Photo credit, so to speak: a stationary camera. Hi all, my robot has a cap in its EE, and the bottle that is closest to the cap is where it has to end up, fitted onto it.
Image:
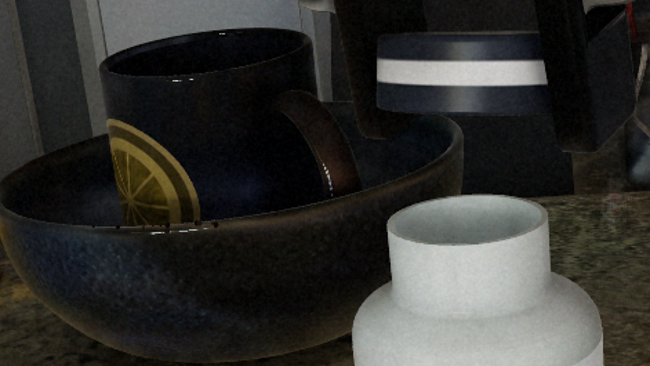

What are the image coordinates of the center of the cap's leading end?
(478, 107)

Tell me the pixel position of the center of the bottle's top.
(466, 218)

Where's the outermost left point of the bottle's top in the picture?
(386, 223)

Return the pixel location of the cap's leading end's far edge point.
(475, 99)

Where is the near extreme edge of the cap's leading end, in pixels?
(481, 116)

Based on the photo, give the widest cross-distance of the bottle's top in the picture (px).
160

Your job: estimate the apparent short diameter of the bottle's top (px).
50

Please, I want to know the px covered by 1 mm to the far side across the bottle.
1.6

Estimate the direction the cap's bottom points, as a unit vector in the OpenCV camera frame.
[0.01, 0.98, 0.18]

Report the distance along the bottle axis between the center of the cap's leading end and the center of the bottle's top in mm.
21.9 mm

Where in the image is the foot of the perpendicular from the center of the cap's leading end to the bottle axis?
(458, 112)

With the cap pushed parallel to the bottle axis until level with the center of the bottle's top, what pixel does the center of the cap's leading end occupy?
(485, 212)

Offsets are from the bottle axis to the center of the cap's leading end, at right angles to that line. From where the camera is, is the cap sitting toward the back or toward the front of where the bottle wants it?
back

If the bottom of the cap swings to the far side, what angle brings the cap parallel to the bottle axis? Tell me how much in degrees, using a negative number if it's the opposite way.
8

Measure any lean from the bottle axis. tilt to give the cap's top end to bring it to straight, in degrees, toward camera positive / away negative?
+8°

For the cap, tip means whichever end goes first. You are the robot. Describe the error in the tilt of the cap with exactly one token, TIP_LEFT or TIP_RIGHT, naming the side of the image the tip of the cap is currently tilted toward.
TIP_LEFT

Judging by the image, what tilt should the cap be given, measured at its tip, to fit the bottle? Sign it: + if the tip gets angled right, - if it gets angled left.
5°
